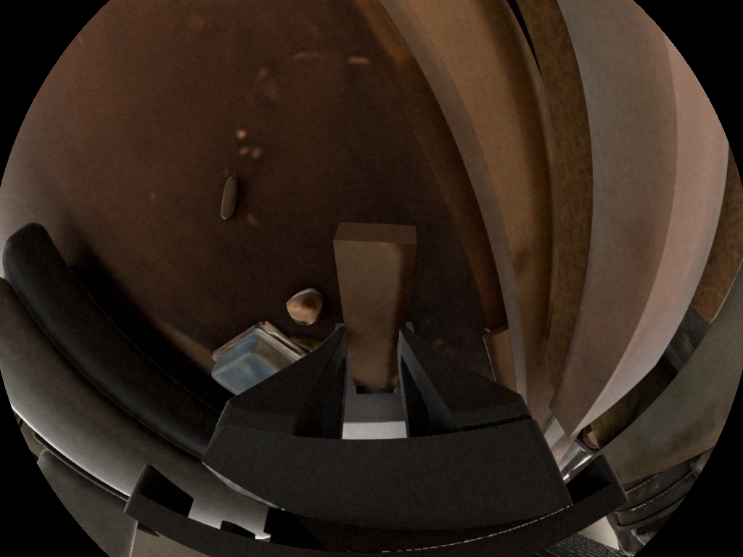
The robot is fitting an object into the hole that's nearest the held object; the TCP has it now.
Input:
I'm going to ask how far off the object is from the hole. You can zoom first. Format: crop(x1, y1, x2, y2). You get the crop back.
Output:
crop(290, 220, 480, 410)
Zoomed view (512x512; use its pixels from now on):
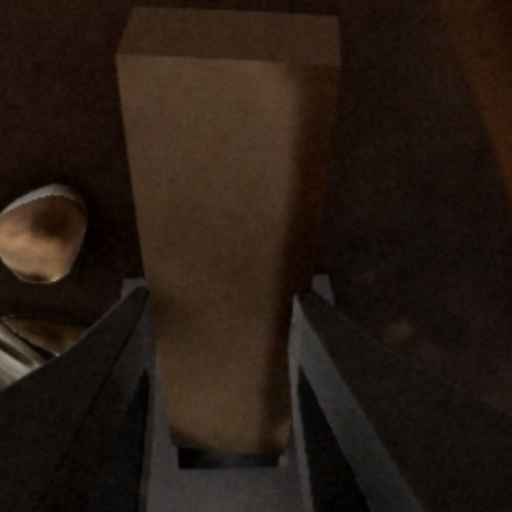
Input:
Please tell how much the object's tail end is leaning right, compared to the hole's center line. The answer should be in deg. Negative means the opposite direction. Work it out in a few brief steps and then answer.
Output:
Leading end at x=230, y=430
50 mm back along its center line: x=230, y=318
If it were straight, that would be at x=235, y=287
The difference has a component of 3.5 px left
At about 5.23 px/mm, that's 3.5 / 5.23 = 0.7 mm
Its tail end leans asin(0.7 / 50) = 1° that way, so its leading end points right
Answer: -1
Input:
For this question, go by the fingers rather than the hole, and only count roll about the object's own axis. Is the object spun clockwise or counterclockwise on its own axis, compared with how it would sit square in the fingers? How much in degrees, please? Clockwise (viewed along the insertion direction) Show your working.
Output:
Across its leading end, its midline runs from x=175, y=425 to x=286, y=434
Square in the fingers, that would run from x=174, y=431 to x=286, y=429
So it's rolled about 7° clockwise
Answer: Clockwise, 7°
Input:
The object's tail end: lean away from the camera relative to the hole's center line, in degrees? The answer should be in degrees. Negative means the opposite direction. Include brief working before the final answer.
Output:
If it were straight, the object would be seen about 34° from end-on
It's seen about 25° from end-on
Its tail end leans 34 - 25 = 9° closer to the camera, so its leading end points farther from the camera
Answer: -9
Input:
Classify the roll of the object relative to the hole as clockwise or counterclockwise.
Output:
Clockwise
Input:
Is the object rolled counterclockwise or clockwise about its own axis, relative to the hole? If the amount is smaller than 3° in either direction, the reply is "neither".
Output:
Clockwise
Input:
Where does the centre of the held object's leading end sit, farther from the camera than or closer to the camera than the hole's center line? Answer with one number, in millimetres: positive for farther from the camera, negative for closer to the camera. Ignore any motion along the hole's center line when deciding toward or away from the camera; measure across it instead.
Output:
-0.5
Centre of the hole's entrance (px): x=230, y=448
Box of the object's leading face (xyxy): [171, 405, 287, 455]
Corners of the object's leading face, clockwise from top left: x=178, y=405, x=287, y=414, x=284, y=455, x=171, y=446
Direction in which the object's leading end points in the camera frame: [0.01, 0.73, 0.68]
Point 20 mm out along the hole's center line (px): x=232, y=403
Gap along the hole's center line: 9.0 mm
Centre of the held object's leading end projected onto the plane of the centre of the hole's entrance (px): x=229, y=450
